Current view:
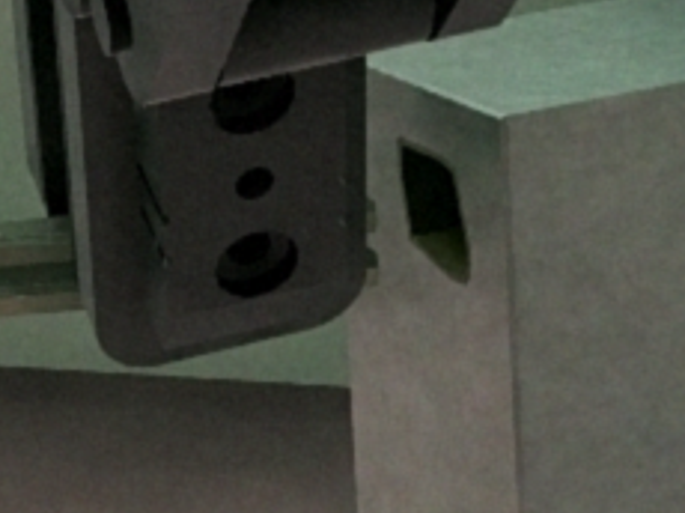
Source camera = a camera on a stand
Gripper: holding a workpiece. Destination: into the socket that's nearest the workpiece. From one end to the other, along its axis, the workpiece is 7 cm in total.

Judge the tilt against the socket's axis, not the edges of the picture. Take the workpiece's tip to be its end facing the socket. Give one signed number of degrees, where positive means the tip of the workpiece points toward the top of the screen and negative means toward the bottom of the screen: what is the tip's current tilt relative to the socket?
-6
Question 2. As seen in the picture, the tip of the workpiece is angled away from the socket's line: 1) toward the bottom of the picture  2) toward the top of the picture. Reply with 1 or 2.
1
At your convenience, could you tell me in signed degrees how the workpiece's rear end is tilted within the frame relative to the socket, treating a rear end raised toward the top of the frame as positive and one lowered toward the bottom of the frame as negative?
+6°
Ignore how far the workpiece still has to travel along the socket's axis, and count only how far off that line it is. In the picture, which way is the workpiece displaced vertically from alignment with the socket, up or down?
Down
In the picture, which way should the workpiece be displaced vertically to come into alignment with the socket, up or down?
Up
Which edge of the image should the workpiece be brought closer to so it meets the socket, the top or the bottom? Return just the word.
top
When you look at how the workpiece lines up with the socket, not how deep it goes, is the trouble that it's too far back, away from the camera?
Yes
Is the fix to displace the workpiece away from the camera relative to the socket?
No
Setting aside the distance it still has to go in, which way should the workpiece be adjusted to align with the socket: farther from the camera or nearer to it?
Nearer
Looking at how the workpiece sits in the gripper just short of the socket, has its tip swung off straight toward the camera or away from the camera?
Its tip has swung 6° toward the camera.
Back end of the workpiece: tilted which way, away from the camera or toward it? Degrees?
Away from the camera, 6°
